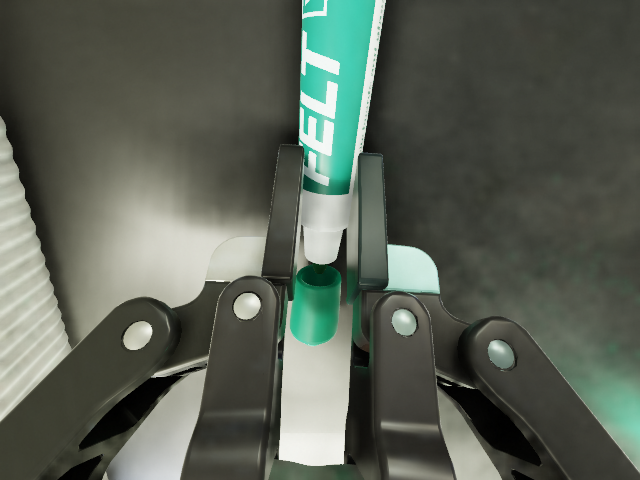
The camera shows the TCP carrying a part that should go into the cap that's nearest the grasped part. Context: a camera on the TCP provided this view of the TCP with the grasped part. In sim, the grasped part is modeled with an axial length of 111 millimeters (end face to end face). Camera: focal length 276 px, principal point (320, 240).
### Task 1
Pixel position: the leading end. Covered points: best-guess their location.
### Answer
(319, 271)
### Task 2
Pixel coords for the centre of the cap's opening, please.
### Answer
(319, 275)
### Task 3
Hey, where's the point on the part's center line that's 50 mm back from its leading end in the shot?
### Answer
(332, 121)
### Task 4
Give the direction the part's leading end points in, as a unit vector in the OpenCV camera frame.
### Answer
[-0.07, 0.86, 0.50]
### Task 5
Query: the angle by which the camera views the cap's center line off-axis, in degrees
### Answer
57°
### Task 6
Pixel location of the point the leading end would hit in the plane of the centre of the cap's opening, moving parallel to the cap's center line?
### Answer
(319, 273)
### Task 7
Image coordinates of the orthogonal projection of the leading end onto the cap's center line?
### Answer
(319, 274)
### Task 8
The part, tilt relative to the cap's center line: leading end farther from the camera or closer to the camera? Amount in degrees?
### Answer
Farther, 5°
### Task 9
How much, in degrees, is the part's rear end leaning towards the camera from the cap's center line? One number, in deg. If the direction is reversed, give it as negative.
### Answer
5
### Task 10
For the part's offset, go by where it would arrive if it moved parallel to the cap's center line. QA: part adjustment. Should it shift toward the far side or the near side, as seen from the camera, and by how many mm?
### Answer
Near side, 1.5 mm
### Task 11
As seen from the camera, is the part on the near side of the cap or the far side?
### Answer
far
